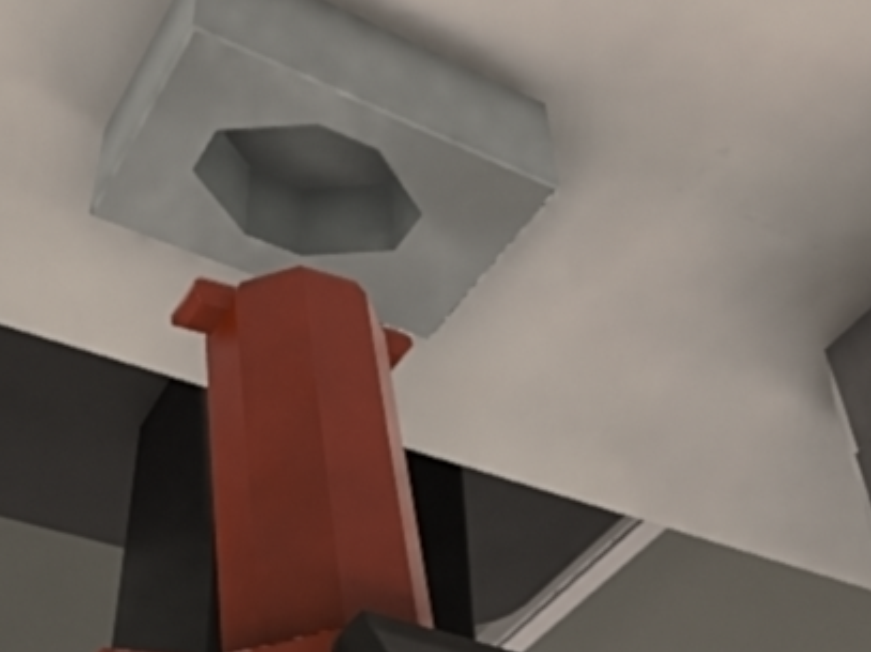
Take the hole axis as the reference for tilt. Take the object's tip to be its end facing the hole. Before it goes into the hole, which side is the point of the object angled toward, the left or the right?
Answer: It's angled toward the left.

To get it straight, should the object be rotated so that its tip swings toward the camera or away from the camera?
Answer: Away from the camera

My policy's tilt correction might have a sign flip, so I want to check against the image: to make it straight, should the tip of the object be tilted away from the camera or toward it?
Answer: The tip should be tilted away from the camera.

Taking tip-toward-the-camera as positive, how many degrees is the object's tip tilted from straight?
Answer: 3 degrees

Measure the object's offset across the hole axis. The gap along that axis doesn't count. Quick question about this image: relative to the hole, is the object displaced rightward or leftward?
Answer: It's displaced leftward.

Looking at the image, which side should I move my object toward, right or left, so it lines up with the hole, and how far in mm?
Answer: Right, 1.7 mm

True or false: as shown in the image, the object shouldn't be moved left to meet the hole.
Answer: True

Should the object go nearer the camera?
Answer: No
